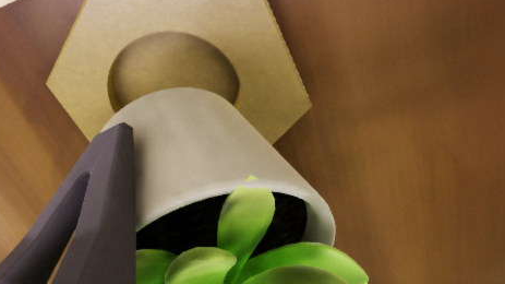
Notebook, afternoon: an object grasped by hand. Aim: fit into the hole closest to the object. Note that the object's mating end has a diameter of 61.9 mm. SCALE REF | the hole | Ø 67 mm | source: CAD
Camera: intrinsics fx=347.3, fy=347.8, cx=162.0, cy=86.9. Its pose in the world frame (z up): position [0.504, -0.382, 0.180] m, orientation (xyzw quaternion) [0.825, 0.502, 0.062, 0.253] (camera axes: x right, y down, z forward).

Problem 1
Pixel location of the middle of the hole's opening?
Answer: (172, 94)

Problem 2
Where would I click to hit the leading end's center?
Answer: (170, 151)

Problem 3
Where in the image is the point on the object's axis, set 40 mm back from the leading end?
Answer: (202, 242)

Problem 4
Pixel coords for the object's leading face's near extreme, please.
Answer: (185, 85)

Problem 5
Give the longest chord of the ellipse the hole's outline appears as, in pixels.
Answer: 135 px

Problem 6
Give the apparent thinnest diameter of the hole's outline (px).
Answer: 115 px

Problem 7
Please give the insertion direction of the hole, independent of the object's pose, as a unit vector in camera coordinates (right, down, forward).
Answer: [0.15, -0.48, 0.86]

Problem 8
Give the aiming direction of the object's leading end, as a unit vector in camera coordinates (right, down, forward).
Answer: [-0.22, -0.51, 0.83]

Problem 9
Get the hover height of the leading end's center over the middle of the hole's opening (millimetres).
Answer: 44.3 mm

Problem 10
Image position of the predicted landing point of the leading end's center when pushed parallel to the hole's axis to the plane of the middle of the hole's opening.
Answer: (182, 94)

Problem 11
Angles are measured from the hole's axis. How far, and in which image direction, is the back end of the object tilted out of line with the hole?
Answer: 21.3° to the right

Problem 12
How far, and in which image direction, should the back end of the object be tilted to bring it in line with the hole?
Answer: 21.3° to the left

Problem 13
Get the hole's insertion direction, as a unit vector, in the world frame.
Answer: [0.00, 0.00, -1.00]

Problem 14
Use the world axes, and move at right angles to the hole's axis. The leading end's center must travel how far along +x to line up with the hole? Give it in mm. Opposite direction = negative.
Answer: -1.7

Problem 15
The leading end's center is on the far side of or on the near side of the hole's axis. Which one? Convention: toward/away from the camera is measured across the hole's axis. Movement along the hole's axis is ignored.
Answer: Near side

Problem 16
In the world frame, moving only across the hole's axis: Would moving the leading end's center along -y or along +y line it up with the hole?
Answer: -y

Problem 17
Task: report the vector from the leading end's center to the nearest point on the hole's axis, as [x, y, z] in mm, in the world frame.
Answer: [-1.7, -4.7, 0.0]

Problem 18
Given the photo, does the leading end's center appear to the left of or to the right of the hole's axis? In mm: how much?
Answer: Right, 4.7 mm

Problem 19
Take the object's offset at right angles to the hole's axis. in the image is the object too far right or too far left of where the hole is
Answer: too far right

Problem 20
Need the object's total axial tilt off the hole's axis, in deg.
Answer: 21.4°
